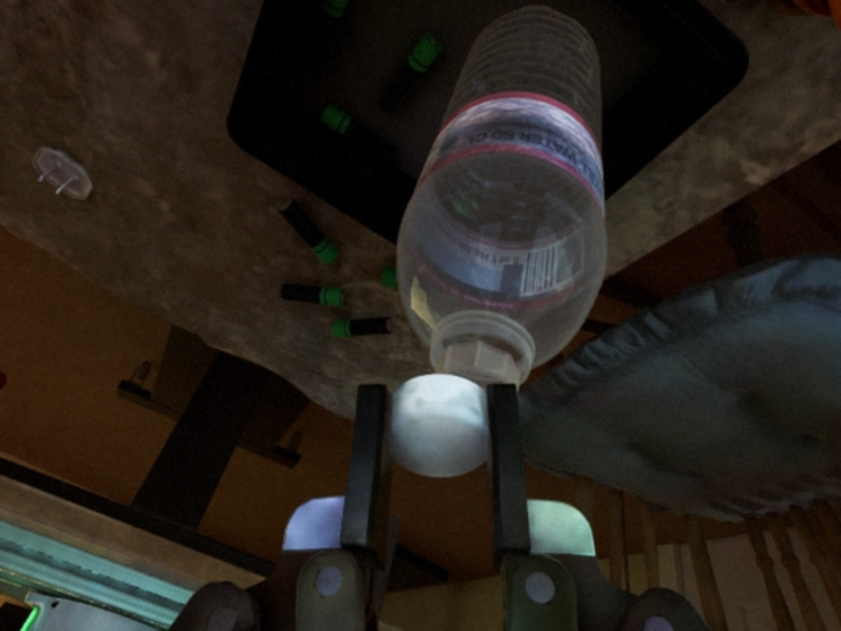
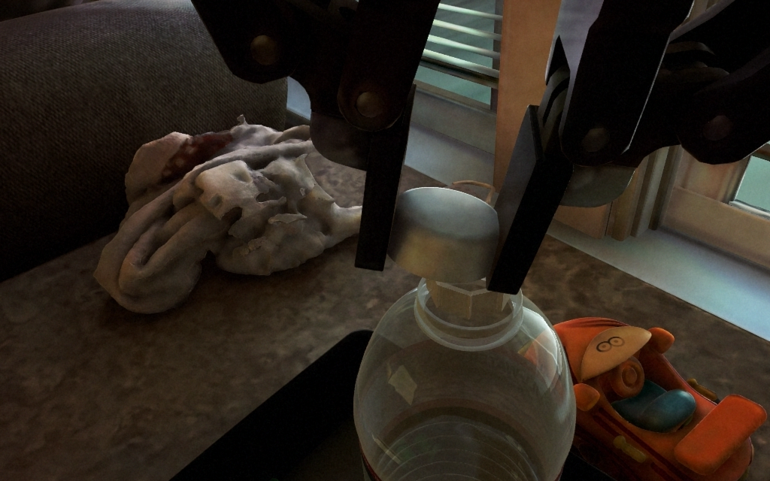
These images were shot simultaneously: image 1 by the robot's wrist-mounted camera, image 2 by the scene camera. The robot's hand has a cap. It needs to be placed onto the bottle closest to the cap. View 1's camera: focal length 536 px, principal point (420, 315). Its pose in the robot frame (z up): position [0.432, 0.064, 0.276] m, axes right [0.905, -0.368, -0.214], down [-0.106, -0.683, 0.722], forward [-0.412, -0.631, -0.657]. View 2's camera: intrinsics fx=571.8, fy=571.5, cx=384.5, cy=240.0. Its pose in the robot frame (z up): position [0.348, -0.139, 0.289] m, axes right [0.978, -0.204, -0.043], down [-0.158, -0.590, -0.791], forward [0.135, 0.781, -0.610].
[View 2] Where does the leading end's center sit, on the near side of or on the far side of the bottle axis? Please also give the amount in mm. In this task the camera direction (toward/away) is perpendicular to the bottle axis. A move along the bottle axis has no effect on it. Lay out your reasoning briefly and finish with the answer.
View 2: leading end at (439, 250), bottle at (470, 265)
View 1: leading end at (439, 411), bottle at (473, 392)
Let g be the gap along the axis, d the offset away from view 2's camera, and s the offset to the right in view 2
s ≈ -7.7 mm
In view 2 it looks 3.0 mm out along the axis: 0.77 g + 0.64 d + 0.02 s = 3.0
In view 1 it looks 6.4 mm out along the axis: 0.82 g - 0.56 d - 0.05 s = 6.4
Solving: g = 5.9 mm, d = -2.1 mm
Final answer: Near side, 2.1 mm
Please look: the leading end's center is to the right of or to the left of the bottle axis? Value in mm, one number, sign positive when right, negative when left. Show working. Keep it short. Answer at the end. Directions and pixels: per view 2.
Leading end at (439, 250), bottle at (470, 265)
Gap along the axis ≈ 5.9 mm
Pushed straight on, it lands at (438, 269)
Its miss has a component of 31.9 px left
Scale that way ≈ 4.15 px/mm
Offset = 31.9 / 4.15 = 7.7 mm
Final answer: -7.7
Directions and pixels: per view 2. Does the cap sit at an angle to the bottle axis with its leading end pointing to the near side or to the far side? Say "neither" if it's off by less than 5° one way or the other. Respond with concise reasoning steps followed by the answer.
Leading end at (439, 250)
10 mm back along its center line: (447, 213)
If it were straight, that would be at (439, 216)
The difference has a component of 3.8 px to the far side
At about 2.55 px/mm, that's 3.8 / 2.55 = 1.5 mm
Its tail end leans asin(1.5 / 10) = 9° that way, so its leading end points to the near side
Final answer: Near side
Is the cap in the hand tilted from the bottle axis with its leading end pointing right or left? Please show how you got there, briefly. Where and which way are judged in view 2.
Leading end at (439, 250)
10 mm back along its center line: (447, 213)
If it were straight, that would be at (439, 216)
The difference has a component of 7.9 px right
At about 4.45 px/mm, that's 7.9 / 4.45 = 1.8 mm
Its tail end leans asin(1.8 / 10) = 10° that way, so its leading end points left
Final answer: Left
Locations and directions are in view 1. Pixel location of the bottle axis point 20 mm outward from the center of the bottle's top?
(460, 464)
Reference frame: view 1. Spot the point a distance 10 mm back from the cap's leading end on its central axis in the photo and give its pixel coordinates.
(438, 444)
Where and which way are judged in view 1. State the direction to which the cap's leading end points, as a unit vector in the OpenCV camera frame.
[0.04, -0.62, 0.78]
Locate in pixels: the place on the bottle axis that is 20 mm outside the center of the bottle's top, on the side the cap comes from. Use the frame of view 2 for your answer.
(475, 196)
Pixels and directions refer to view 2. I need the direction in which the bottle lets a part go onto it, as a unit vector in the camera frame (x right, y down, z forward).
[0.04, 0.79, 0.61]
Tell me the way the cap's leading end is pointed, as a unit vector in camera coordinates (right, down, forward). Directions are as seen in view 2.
[-0.15, 0.85, 0.50]
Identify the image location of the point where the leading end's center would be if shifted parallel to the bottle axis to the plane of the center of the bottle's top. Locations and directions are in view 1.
(443, 392)
